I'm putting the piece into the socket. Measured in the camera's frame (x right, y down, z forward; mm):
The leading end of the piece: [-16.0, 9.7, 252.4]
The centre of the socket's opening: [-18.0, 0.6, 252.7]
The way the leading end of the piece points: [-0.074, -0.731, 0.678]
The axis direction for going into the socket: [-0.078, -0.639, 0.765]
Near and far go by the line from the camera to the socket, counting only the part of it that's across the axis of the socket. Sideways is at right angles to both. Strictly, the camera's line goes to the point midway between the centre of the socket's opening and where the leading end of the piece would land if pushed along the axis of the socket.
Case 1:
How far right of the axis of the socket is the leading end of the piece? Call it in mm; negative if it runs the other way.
+2
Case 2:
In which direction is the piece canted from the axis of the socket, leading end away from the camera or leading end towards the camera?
Towards
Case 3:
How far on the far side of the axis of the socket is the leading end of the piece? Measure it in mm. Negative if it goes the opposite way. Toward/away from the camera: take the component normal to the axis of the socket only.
+7
